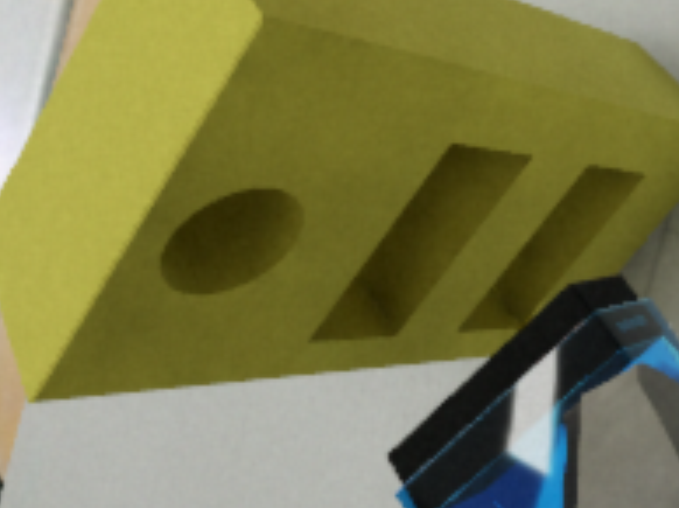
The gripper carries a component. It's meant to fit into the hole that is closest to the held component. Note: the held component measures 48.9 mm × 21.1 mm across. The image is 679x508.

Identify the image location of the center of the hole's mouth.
(421, 248)

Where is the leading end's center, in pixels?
(500, 362)

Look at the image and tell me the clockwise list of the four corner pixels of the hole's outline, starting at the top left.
(451, 142), (533, 155), (395, 336), (307, 342)

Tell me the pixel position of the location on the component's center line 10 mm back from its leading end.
(534, 414)

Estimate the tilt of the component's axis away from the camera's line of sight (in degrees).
78

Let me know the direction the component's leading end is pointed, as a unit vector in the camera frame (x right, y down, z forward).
[-0.55, -0.72, 0.43]

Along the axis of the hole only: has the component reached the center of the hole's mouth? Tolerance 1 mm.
no

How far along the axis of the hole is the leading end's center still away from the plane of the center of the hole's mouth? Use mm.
32.9 mm

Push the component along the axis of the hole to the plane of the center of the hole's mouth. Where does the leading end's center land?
(405, 222)

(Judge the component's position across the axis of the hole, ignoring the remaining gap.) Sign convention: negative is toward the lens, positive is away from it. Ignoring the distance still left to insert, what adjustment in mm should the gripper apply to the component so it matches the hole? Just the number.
11.3

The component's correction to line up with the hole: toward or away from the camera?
Away

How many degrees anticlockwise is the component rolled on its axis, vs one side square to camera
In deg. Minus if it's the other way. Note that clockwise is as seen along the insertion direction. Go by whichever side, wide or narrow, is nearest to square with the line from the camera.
32

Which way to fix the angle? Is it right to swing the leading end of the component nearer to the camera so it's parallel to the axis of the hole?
no

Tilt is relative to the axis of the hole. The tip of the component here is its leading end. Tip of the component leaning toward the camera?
Yes

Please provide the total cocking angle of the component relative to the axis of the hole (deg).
10
